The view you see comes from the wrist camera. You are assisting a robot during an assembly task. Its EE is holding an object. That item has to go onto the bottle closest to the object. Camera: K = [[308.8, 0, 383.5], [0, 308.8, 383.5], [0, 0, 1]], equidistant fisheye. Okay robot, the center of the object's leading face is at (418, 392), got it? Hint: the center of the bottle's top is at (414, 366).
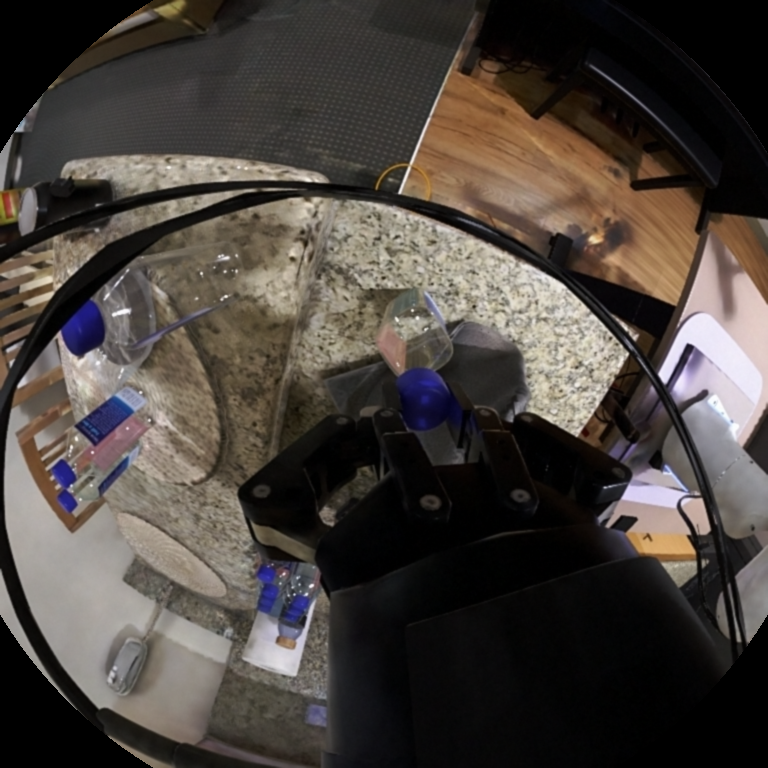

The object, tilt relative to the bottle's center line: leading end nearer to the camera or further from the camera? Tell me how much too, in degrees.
further, 2°
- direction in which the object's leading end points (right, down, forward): [-0.07, -0.42, 0.91]
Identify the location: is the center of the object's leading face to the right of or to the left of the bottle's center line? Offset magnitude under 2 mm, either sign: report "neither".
right
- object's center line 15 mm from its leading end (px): (423, 405)
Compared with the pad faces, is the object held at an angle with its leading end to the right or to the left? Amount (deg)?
left, 2°
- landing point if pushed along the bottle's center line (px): (418, 353)
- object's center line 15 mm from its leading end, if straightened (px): (418, 406)
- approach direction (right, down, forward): [0.10, -0.45, 0.89]
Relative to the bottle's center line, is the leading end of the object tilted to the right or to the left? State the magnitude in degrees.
left, 9°
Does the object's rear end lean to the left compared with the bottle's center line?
no
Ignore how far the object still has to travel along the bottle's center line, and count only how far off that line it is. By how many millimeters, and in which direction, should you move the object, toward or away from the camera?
10 mm away from the camera
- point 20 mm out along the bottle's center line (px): (414, 377)
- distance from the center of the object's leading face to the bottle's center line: 11 mm
